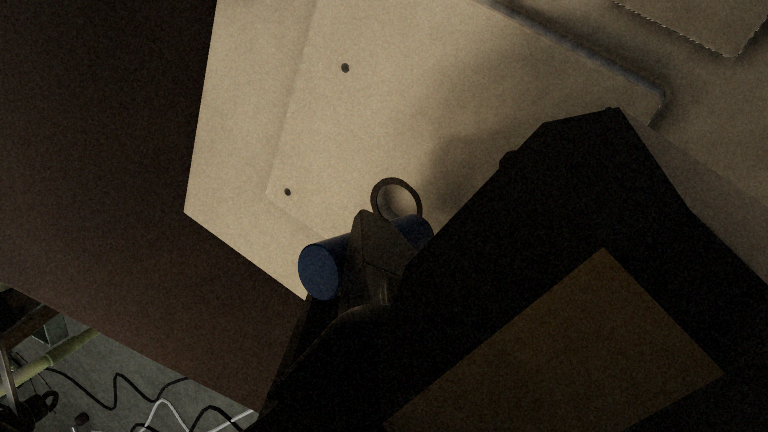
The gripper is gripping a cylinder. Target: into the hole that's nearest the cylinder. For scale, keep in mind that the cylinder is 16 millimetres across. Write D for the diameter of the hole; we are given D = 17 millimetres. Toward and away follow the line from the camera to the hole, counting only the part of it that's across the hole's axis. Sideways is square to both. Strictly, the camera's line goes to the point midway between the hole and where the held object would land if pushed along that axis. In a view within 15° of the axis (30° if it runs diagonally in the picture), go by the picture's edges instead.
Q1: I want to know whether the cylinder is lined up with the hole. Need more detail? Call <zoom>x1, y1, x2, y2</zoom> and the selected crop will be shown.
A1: <zoom>240, 110, 540, 410</zoom>
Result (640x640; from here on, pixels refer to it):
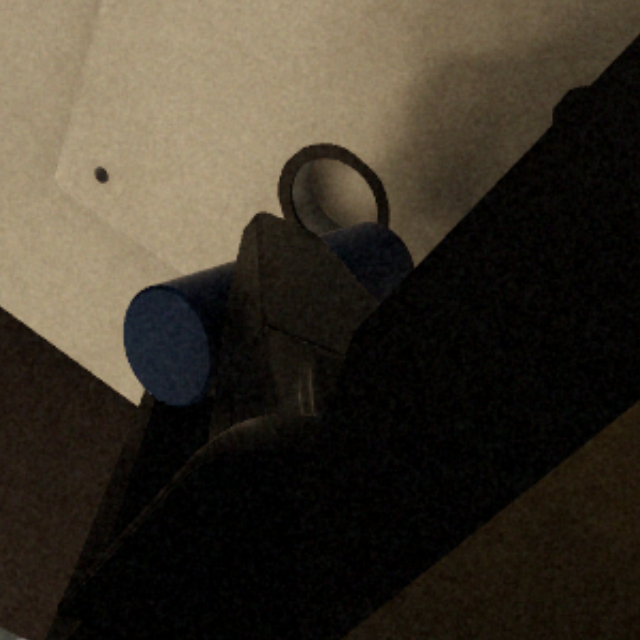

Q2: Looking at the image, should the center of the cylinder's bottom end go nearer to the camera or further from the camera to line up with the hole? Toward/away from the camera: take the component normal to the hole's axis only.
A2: further
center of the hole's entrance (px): (332, 205)
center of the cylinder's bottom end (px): (374, 270)
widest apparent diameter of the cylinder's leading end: 100 px
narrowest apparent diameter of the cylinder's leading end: 81 px
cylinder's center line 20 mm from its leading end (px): (300, 297)
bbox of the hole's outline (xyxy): [289, 158, 377, 249]
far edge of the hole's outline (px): (304, 231)
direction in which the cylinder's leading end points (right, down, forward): [0.59, -0.17, 0.79]
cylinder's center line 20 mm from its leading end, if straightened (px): (314, 328)
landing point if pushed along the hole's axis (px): (406, 238)
